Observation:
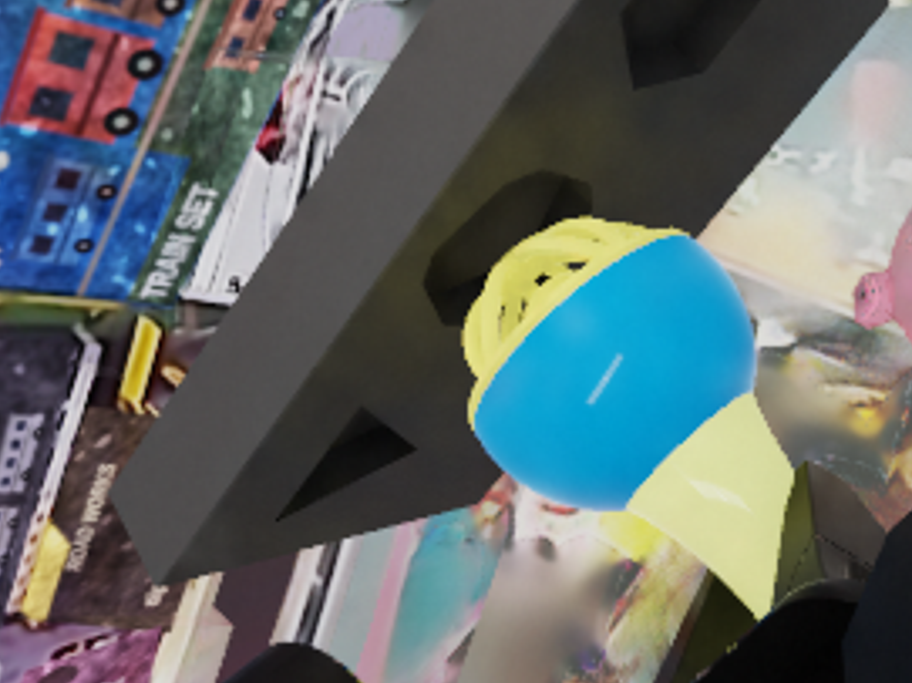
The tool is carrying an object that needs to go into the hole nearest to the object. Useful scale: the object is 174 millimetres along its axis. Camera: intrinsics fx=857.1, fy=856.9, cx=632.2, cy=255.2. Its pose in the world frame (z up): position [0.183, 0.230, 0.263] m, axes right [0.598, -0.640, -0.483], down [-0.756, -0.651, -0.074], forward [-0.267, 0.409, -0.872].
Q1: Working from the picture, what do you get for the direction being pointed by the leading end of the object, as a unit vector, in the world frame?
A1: [0.04, 1.00, 0.08]

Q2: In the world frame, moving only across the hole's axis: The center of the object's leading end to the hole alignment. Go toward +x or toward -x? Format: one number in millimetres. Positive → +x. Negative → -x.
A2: -6

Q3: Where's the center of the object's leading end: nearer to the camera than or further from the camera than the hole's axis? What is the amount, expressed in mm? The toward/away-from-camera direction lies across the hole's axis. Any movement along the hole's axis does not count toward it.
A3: Nearer, 15 mm

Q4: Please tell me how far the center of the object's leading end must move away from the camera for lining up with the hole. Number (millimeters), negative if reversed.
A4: 15

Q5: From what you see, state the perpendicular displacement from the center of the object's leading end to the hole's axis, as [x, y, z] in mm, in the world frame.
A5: [-5.8, 0.0, -13.7]

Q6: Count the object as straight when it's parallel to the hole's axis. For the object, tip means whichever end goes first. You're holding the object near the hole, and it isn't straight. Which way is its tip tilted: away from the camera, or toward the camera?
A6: toward

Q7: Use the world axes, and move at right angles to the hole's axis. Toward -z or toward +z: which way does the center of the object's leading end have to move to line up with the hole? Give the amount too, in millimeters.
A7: -z, 14 mm

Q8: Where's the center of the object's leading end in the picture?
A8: (519, 259)

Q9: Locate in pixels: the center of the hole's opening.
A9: (511, 250)

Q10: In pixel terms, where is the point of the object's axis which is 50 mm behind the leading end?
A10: (665, 423)

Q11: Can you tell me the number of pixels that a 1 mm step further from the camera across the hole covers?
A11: 2.0

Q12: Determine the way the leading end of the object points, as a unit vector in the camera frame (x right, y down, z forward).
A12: [-0.65, -0.68, 0.33]
